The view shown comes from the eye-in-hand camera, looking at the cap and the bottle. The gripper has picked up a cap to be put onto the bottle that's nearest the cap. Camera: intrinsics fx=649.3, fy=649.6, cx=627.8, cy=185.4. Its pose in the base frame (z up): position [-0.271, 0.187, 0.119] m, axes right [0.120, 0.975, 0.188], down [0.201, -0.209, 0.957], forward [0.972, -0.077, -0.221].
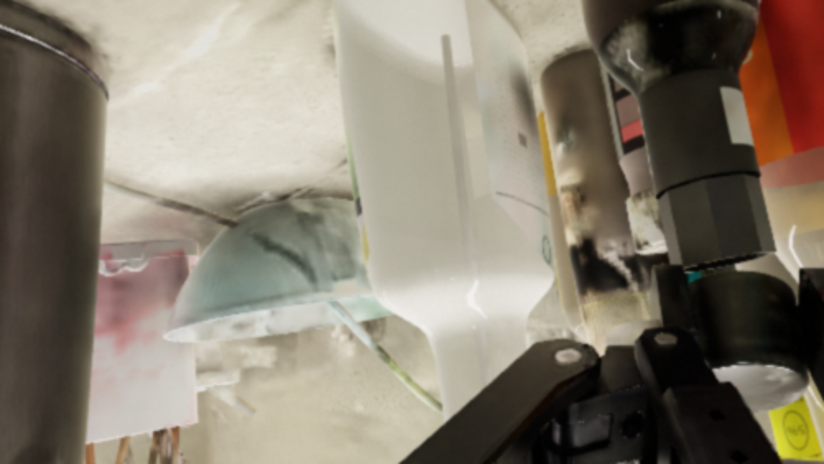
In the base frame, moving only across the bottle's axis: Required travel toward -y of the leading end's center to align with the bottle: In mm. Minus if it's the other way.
0.1

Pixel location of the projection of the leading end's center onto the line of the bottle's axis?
(732, 303)

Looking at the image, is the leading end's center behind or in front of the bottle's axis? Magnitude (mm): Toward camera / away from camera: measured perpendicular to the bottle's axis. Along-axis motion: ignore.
Hard to tell from this view: probably between 8.0 mm in front and 15.0 mm behind. A closer look or another angle would help.

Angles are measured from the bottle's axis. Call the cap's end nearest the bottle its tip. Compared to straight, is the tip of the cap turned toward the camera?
No

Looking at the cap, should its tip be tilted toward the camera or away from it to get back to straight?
toward

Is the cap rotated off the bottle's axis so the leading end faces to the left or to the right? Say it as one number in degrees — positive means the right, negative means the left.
4.9

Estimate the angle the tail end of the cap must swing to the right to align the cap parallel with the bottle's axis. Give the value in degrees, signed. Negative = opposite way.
4.9

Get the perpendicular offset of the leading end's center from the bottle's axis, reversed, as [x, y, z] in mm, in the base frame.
[-2.4, -0.1, 0.0]

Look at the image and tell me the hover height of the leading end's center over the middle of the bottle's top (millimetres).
10.9 mm

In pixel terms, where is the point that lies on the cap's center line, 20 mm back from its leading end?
(741, 374)

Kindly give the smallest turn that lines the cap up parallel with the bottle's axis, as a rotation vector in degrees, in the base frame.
[-6, 28, 0]

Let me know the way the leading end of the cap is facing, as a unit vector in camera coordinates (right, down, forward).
[-0.01, -0.77, 0.64]

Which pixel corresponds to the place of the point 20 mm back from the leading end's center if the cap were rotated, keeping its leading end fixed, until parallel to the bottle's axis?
(749, 379)

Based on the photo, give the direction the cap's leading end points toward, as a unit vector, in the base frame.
[0.46, 0.10, -0.88]

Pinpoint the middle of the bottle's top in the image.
(723, 262)

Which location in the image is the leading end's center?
(732, 303)

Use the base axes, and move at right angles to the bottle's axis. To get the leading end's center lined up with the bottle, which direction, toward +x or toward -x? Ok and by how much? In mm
Hard to tell from this view: somewhere between 8.0 mm -x and 13.0 mm +x. I'd look again from closer, or from another side.

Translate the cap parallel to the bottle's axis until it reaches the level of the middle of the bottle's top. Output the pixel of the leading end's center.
(723, 263)
